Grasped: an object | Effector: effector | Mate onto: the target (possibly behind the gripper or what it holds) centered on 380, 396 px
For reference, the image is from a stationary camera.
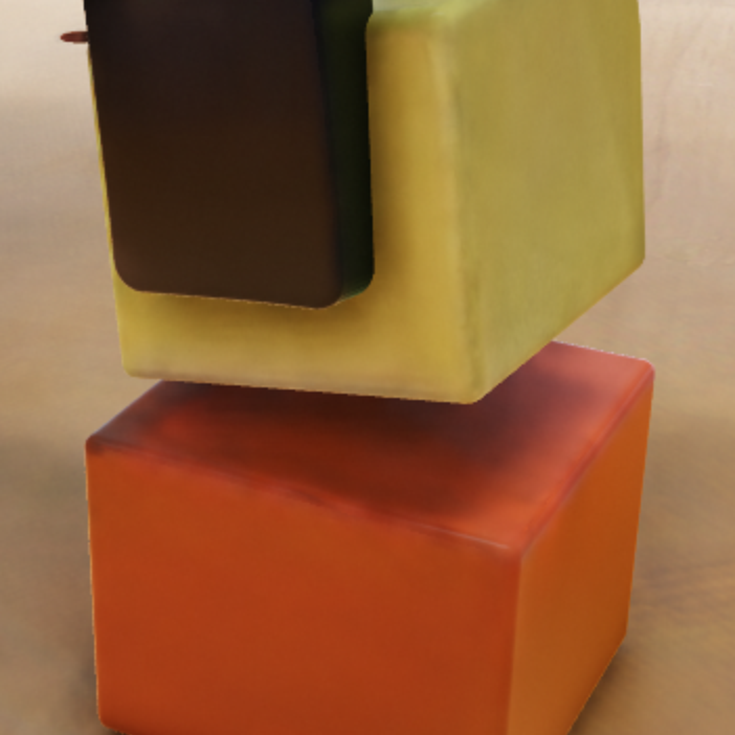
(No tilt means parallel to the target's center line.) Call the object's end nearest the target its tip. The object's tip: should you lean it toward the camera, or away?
away
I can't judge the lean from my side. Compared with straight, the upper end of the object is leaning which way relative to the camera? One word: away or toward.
away
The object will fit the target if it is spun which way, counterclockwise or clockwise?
counterclockwise
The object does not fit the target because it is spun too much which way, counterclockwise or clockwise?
clockwise
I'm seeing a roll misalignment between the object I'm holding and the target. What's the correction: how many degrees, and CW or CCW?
9° CCW
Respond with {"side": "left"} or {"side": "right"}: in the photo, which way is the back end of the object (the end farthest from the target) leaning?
{"side": "left"}
